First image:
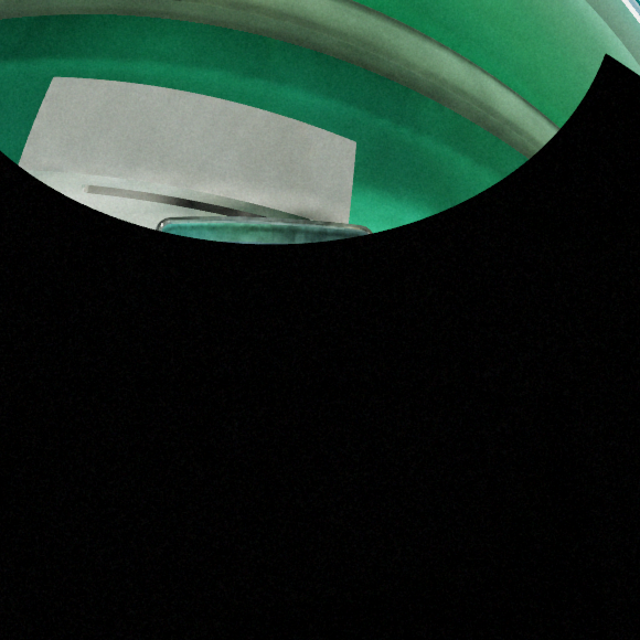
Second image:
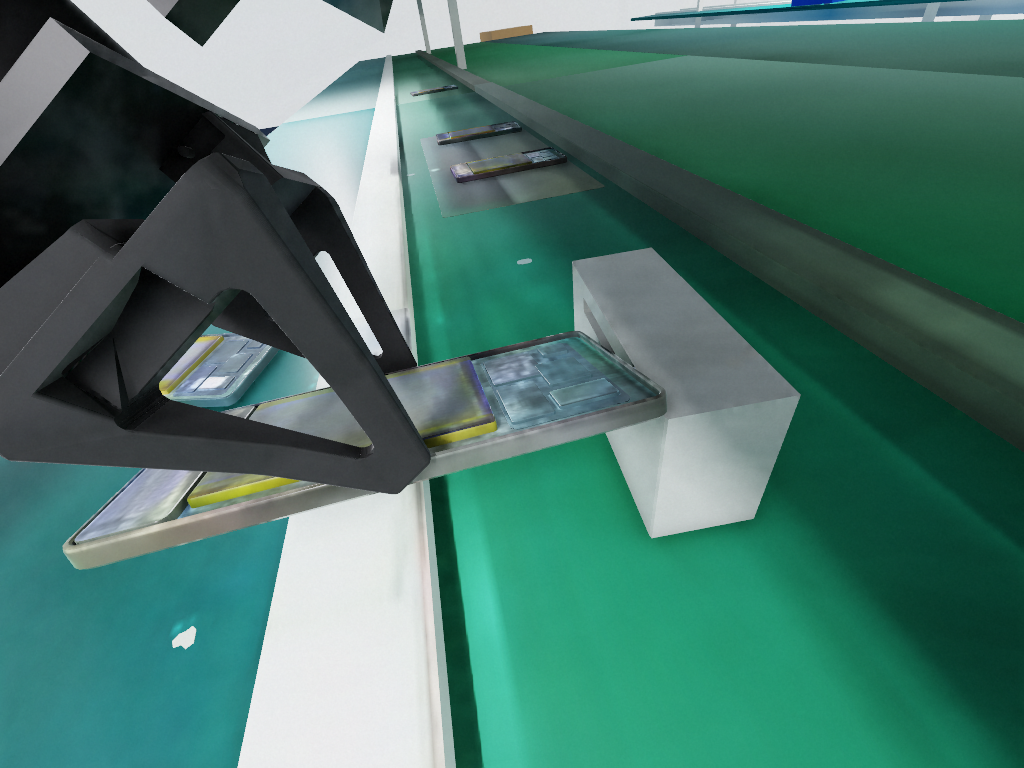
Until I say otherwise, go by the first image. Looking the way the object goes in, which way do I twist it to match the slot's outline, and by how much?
Clockwise, 16°
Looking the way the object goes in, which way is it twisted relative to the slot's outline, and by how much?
Counterclockwise, 16°
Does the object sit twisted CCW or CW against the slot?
It sits twisted 16° CCW.
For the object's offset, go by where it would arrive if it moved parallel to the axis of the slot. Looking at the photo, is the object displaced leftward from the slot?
No
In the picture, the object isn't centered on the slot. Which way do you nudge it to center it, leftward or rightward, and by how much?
Leftward, 31 mm
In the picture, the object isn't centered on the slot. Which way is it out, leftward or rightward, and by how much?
Rightward, 31 mm
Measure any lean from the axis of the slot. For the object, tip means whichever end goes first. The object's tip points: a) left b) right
a
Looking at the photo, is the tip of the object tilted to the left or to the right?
To the left.
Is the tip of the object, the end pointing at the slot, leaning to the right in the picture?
No
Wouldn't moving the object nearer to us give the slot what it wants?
No
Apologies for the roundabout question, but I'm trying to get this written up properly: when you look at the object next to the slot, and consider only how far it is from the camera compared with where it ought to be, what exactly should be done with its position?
Move it farther from the camera
